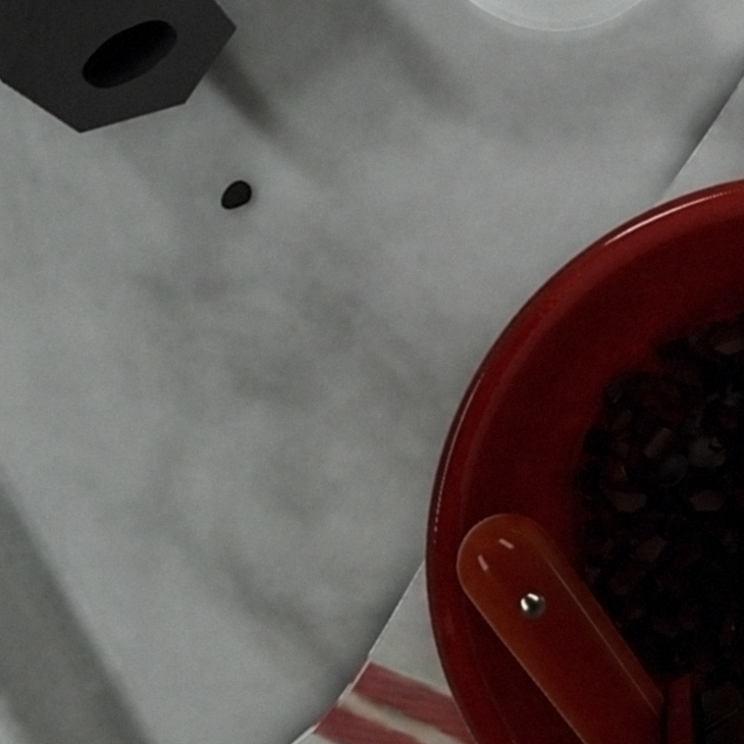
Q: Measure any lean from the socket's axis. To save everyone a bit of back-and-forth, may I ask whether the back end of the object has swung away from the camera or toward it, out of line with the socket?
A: Away
